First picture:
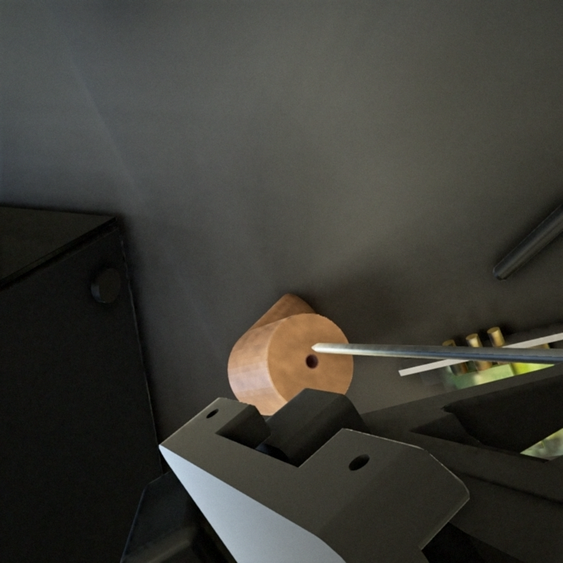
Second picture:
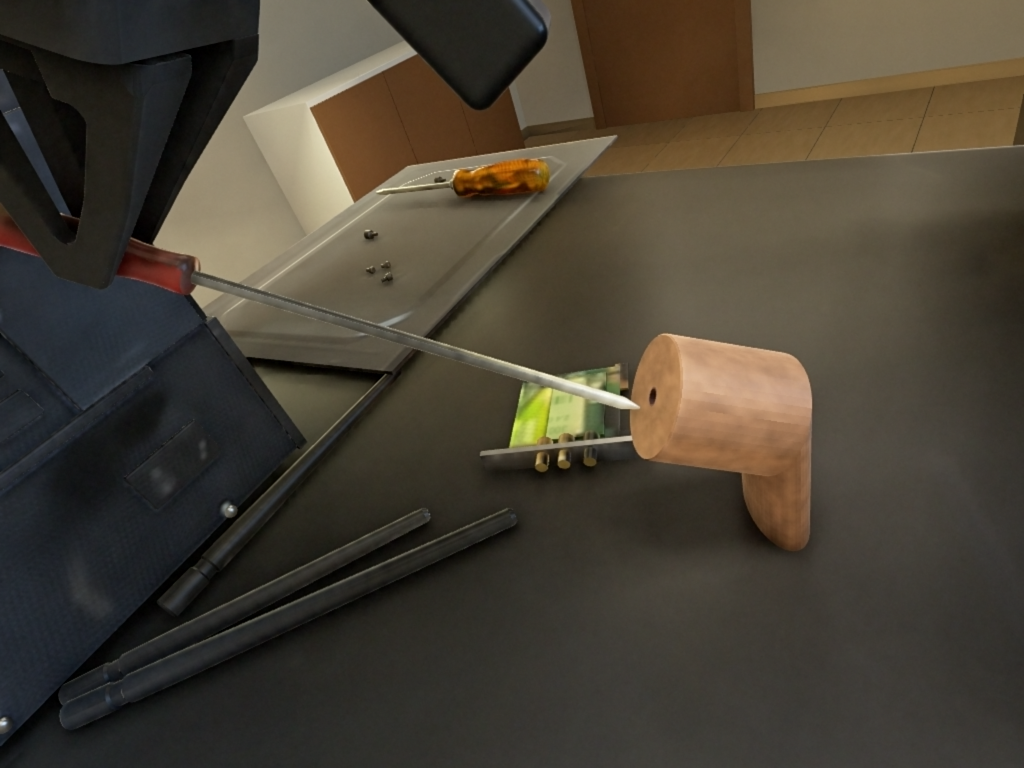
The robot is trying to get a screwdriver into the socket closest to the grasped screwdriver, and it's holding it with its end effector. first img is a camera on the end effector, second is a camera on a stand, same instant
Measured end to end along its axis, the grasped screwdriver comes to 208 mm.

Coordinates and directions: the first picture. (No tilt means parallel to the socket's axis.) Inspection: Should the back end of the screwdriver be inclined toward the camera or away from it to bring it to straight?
The back end should be inclined 3° away from the camera.
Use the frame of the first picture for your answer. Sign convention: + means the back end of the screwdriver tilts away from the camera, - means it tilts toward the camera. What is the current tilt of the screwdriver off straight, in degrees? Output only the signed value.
-3
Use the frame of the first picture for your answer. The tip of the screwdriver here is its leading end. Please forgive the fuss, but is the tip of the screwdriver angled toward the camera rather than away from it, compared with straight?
No
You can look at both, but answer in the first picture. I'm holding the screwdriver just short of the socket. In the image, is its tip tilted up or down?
Up
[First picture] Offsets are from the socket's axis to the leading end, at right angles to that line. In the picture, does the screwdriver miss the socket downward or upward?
It misses upward in the picture.
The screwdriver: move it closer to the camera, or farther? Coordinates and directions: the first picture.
Farther
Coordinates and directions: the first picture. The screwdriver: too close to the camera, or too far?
Too close
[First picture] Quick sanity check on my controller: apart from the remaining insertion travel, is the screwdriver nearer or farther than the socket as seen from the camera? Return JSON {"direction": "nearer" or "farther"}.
{"direction": "nearer"}
